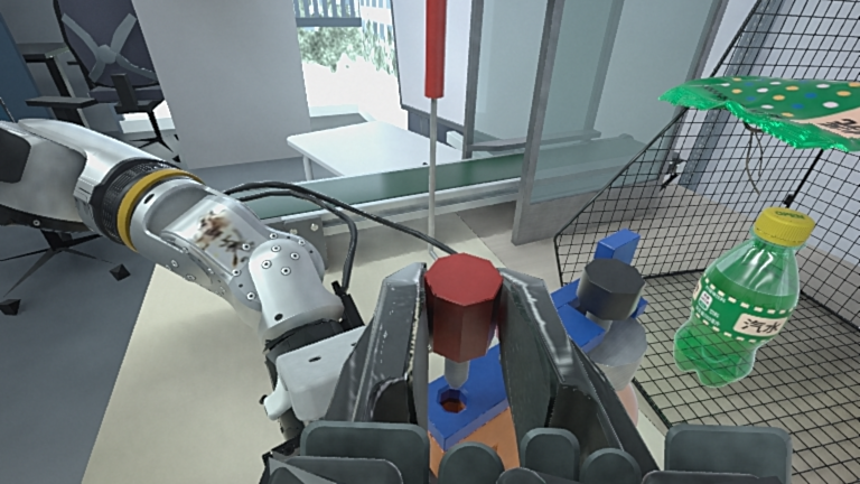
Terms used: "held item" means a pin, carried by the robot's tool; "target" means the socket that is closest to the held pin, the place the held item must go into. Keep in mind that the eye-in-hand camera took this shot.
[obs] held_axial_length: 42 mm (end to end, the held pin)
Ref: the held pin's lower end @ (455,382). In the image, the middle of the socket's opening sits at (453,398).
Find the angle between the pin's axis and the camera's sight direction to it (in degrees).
34

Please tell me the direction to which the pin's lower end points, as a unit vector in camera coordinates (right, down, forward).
[-0.01, 0.80, 0.60]

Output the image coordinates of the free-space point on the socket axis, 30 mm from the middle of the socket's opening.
(458,327)

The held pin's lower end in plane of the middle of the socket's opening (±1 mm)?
no

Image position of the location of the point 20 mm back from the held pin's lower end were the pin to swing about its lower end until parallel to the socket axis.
(459,334)

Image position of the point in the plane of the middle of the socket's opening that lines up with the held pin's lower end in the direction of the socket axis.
(454,398)

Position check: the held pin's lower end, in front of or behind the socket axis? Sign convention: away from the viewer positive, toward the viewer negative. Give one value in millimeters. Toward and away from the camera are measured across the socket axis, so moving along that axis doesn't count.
-0.1

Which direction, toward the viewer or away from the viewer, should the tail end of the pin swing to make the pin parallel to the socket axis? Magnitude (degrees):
4 degrees away

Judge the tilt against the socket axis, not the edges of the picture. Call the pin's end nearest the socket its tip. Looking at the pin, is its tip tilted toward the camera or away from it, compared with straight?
away
